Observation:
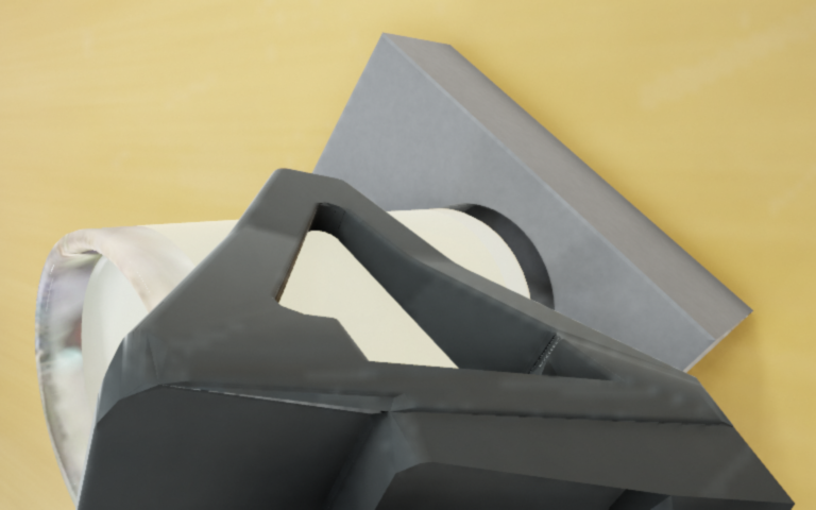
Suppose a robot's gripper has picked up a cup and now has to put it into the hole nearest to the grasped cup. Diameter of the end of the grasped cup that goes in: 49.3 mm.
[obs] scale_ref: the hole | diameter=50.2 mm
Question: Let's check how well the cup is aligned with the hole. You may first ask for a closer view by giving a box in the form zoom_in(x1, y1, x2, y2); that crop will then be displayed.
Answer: zoom_in(300, 80, 630, 410)
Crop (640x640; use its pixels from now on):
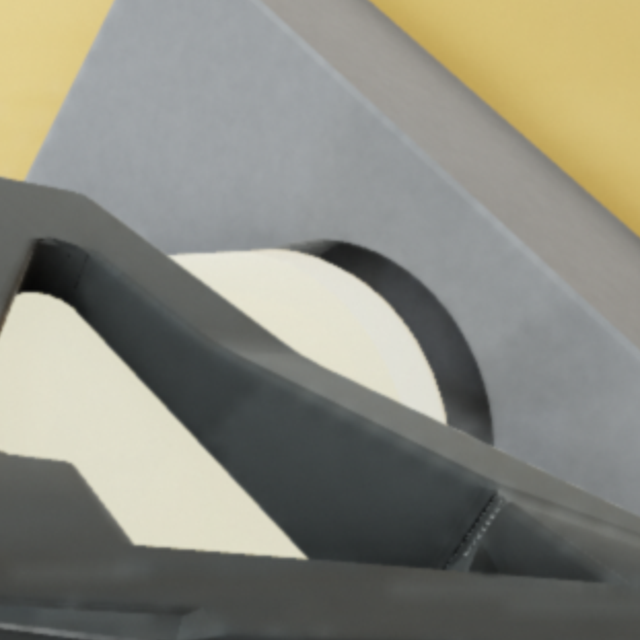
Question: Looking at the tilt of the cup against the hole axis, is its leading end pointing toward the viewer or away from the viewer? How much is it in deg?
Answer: 2.7° toward
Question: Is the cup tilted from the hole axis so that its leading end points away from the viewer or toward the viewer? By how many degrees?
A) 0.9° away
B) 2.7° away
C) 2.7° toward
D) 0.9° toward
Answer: C
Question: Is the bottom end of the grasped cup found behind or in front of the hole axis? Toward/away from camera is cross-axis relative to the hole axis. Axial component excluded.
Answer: In front
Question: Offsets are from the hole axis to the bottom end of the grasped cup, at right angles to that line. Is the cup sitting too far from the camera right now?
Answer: No
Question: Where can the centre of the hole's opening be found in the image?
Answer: [324, 425]
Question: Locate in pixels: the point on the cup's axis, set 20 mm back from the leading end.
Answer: [190, 466]
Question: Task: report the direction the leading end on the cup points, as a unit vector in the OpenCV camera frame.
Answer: [0.67, -0.13, 0.73]
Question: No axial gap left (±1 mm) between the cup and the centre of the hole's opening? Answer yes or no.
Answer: No
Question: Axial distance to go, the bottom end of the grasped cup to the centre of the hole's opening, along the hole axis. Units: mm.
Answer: 9.8 mm
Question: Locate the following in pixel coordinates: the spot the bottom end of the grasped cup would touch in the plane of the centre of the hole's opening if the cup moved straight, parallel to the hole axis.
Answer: [340, 421]
